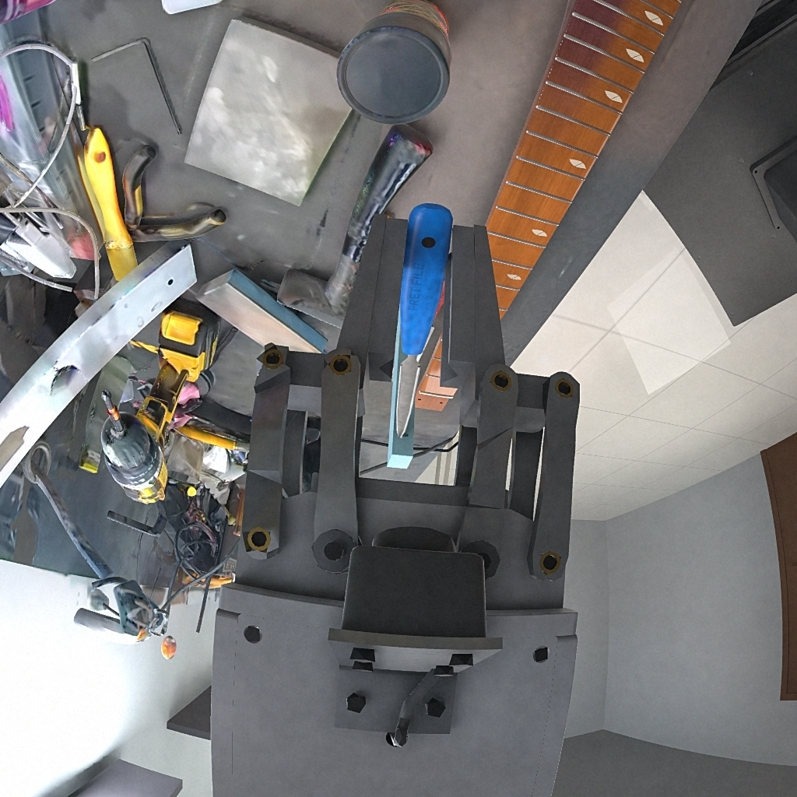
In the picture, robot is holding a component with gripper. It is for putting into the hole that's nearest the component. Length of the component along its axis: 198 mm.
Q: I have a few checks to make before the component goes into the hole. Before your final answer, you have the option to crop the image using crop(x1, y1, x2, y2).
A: crop(350, 390, 450, 490)
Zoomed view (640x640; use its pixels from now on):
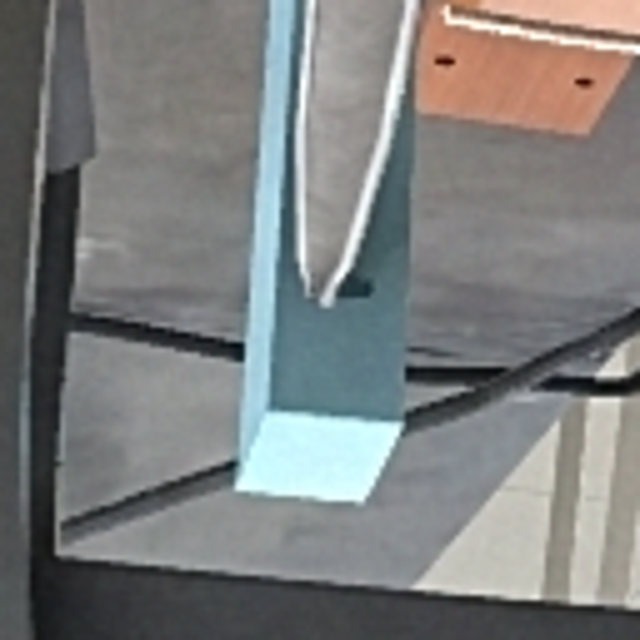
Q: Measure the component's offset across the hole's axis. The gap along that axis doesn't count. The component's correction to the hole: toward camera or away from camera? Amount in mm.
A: Away from camera, 3 mm.
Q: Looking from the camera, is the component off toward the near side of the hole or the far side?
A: Near side
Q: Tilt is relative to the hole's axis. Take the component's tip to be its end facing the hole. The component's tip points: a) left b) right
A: b
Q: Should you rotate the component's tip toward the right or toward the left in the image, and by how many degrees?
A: Toward the left, 5.1°
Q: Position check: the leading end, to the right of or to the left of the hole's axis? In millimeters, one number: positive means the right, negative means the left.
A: -1
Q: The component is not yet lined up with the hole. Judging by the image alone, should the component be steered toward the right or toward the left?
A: Toward the right
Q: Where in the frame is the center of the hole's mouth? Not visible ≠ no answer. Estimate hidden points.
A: (338, 286)
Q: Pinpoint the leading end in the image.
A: (320, 300)
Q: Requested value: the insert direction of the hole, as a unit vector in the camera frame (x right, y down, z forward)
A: [-0.14, 0.46, 0.87]
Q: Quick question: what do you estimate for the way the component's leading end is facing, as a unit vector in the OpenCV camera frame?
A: [-0.05, 0.48, 0.88]
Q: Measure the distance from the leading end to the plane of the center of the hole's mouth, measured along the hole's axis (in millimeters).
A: 1
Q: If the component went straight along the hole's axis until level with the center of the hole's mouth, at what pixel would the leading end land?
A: (319, 302)
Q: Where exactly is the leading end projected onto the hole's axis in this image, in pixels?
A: (339, 283)
